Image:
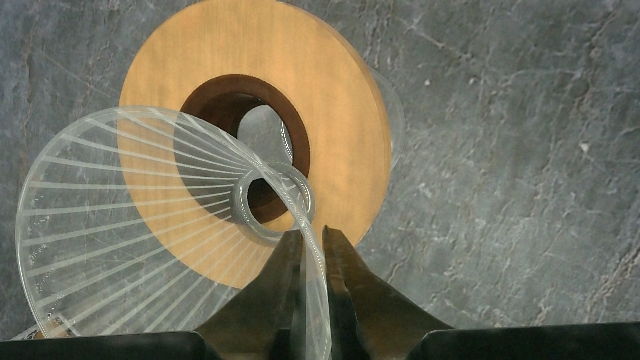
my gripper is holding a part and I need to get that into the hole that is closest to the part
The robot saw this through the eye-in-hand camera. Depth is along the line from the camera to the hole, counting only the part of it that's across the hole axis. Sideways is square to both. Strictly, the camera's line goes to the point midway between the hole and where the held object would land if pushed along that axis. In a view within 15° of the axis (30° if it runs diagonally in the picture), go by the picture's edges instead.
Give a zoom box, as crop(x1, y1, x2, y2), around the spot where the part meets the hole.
crop(40, 10, 390, 360)
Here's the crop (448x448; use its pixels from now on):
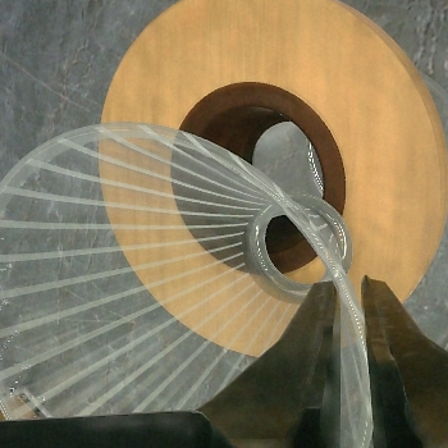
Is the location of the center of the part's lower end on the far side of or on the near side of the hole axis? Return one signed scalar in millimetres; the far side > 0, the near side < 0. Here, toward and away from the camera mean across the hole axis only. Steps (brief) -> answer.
Leading end at (303, 244), hole at (253, 181)
Gap along the axis ≈ 1.3 mm
Pushed straight in, it lands at (304, 243)
Its miss has a component of 18.7 px to the near side
Scale that way ≈ 2.79 px/mm
Offset = 18.7 / 2.79 = 6.7 mm
Answer: -6.7
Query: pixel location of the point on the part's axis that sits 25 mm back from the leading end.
(267, 270)
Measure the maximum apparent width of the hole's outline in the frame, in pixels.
149
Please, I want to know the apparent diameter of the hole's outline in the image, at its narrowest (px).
128
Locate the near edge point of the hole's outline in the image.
(314, 150)
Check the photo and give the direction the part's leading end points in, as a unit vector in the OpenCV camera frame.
[0.32, -0.26, 0.91]
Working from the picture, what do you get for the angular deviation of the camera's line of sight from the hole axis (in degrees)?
30
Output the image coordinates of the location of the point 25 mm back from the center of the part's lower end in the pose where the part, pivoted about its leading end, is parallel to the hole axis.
(265, 267)
